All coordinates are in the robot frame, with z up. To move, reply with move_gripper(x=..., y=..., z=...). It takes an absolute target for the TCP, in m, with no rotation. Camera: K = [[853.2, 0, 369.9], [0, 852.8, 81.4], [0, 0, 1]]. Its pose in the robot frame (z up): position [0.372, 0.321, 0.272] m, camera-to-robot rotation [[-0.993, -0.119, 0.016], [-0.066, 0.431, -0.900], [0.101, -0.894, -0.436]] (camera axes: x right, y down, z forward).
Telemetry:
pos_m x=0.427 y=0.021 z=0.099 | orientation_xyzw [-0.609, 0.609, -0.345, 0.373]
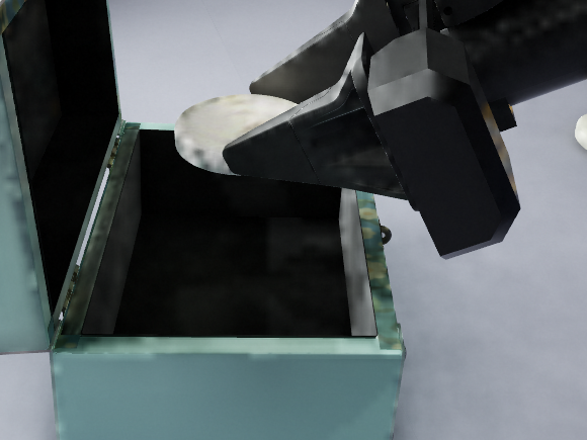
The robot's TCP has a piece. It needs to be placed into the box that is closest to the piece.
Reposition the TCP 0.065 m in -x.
move_gripper(x=0.362, y=0.021, z=0.099)
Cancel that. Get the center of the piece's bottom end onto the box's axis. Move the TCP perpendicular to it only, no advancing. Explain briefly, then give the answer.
Now at x=0.427 y=0.021 z=0.099
Move by x=0.001 y=0.002 z=0.000
x: 0.427 + 0.001 = 0.428
y: 0.021 + 0.002 = 0.023
z: 0.099 + 0.000 = 0.099
Answer: move_gripper(x=0.428, y=0.023, z=0.099)
